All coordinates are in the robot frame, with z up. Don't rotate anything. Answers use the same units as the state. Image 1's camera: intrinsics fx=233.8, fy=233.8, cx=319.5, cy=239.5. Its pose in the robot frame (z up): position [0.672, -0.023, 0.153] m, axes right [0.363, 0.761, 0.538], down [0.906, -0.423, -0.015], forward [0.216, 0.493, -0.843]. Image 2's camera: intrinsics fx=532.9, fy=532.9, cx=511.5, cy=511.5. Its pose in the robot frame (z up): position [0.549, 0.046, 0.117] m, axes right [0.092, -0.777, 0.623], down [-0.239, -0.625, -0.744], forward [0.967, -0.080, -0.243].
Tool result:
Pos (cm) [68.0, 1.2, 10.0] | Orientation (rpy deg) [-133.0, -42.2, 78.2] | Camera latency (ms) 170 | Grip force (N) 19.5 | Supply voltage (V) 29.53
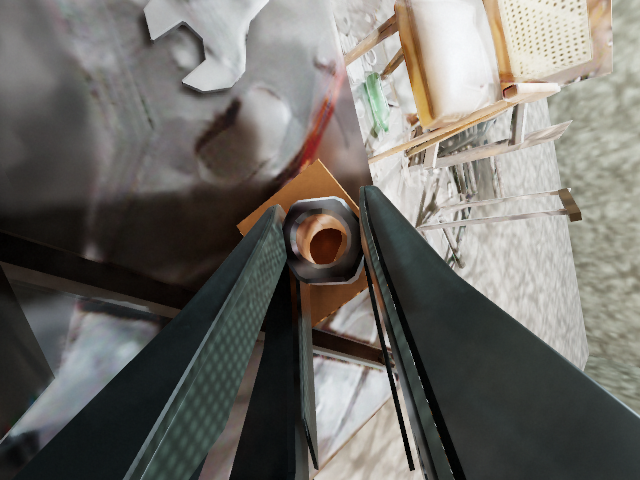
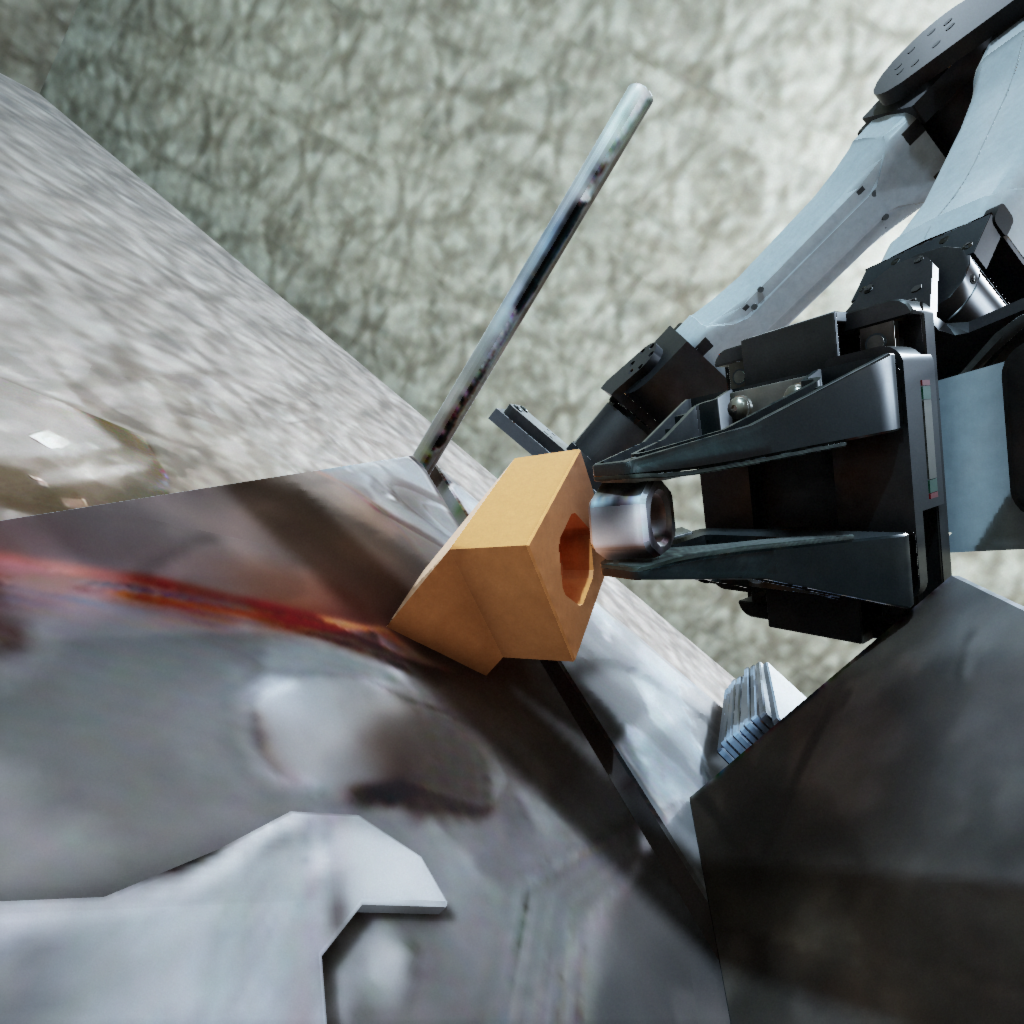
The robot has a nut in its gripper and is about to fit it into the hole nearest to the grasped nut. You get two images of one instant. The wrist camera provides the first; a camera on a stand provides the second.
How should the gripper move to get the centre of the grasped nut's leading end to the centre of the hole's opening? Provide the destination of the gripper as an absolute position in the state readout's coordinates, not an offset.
[67.6, 1.2, 8.8]
